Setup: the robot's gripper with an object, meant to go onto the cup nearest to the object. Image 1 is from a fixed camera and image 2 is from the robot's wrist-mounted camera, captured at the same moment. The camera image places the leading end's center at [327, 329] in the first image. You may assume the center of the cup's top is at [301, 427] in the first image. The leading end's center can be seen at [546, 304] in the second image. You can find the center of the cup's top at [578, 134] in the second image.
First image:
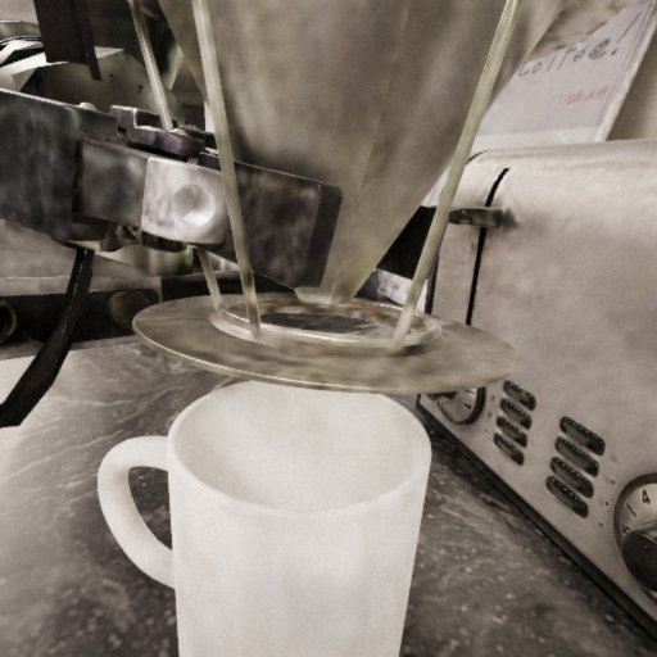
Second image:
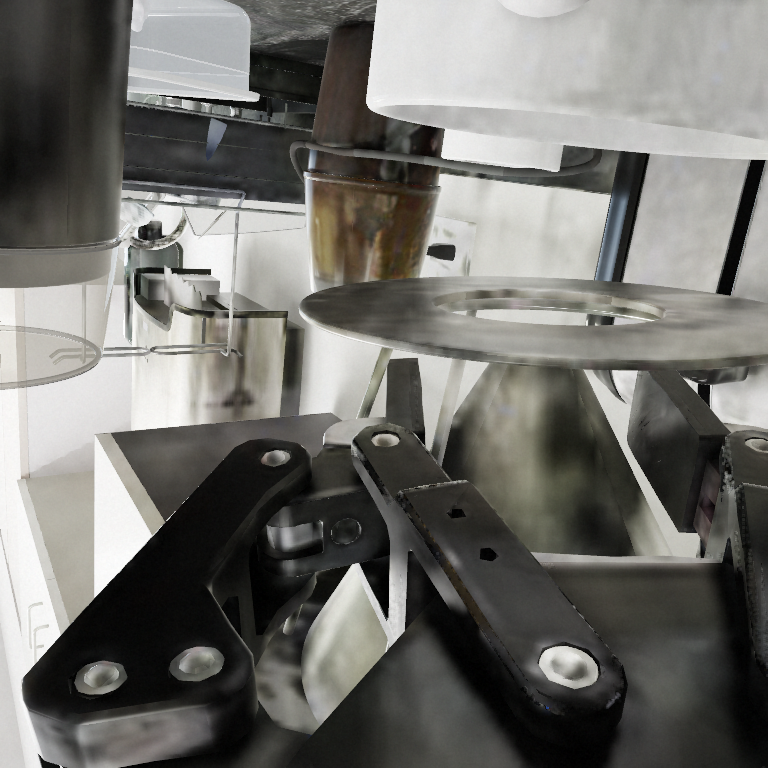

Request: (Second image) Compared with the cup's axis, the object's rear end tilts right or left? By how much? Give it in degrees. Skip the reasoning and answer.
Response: 6 degrees right
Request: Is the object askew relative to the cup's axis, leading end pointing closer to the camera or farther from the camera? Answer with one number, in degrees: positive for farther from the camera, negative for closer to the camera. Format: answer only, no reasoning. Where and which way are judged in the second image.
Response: 0
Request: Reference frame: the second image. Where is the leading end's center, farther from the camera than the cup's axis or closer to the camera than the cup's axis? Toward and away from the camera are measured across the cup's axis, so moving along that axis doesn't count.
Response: farther
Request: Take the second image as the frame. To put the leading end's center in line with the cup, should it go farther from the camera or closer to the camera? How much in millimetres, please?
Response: 6.6 mm closer
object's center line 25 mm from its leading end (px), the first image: [336, 239]
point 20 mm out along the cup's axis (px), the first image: [305, 366]
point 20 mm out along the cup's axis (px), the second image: [558, 244]
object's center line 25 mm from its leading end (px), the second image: [537, 420]
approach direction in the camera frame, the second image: [0.11, -0.95, -0.29]
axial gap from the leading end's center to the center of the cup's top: 32.6 mm
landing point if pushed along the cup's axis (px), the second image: [576, 136]
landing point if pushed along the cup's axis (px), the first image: [321, 433]
